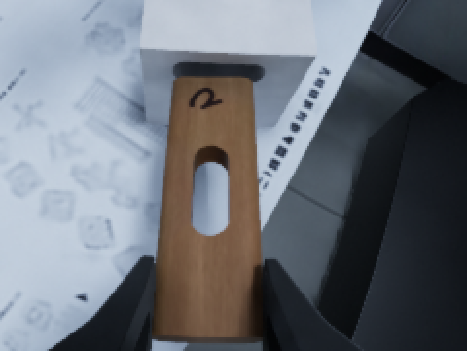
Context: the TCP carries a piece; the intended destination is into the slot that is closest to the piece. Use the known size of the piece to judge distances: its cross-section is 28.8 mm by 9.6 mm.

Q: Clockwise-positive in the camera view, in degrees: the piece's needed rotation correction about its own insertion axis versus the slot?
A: 5°

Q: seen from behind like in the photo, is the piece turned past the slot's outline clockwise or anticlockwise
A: anticlockwise

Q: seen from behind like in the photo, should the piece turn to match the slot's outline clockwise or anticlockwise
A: clockwise

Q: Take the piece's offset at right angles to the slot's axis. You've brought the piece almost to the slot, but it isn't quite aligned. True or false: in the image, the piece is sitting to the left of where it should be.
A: True

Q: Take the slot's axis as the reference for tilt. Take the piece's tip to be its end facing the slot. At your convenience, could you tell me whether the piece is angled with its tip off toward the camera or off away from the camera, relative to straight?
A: Away

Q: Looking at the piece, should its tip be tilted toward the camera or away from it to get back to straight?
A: toward

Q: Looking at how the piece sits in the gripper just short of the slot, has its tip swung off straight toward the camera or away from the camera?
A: Its tip has swung 16° away from the camera.
